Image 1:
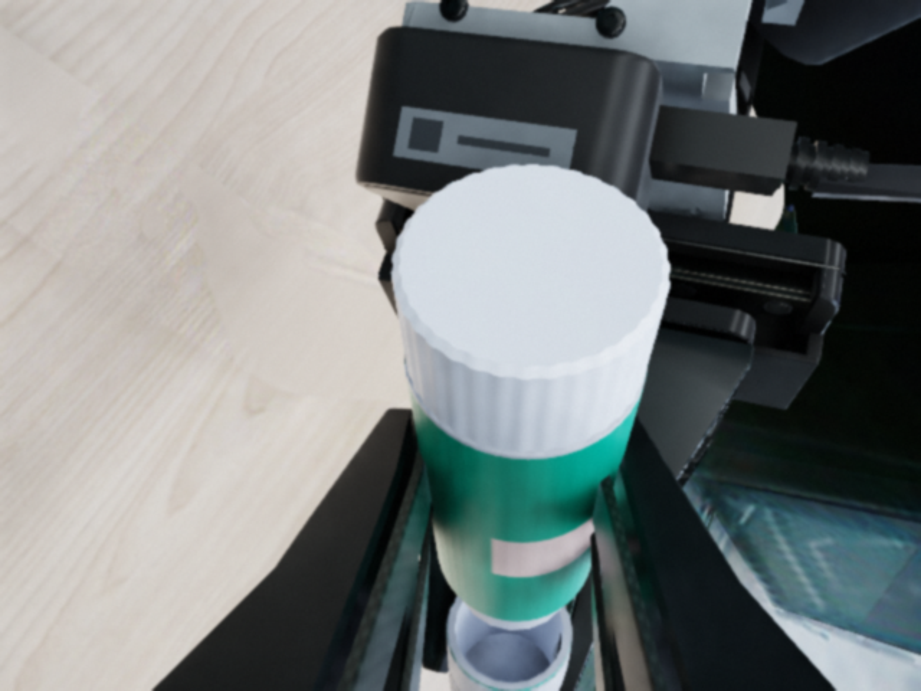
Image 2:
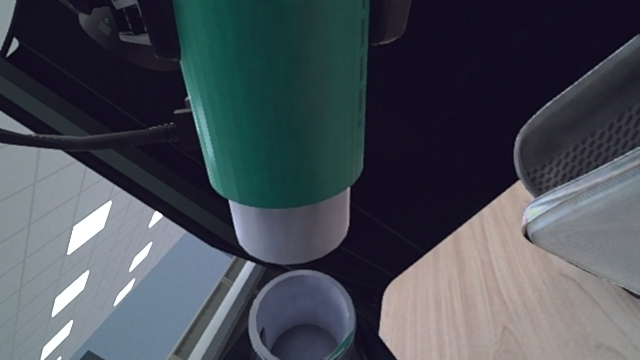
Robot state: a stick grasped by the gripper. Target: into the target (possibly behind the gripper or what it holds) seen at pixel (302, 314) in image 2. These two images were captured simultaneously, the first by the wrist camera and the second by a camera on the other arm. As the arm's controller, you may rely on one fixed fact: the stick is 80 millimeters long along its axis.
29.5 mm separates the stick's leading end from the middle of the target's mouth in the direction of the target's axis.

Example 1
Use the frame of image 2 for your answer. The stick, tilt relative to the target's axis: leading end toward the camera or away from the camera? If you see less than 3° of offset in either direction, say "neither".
toward

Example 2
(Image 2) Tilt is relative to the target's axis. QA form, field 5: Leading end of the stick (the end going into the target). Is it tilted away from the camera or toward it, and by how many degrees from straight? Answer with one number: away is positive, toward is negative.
-9°

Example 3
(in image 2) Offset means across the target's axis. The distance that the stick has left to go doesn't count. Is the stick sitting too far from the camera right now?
Yes
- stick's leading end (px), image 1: (513, 568)
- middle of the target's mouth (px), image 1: (509, 627)
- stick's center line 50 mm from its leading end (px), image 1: (520, 425)
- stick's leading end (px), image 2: (292, 222)
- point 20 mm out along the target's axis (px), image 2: (298, 265)
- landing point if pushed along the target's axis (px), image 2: (299, 303)
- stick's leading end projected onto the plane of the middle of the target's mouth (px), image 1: (509, 641)
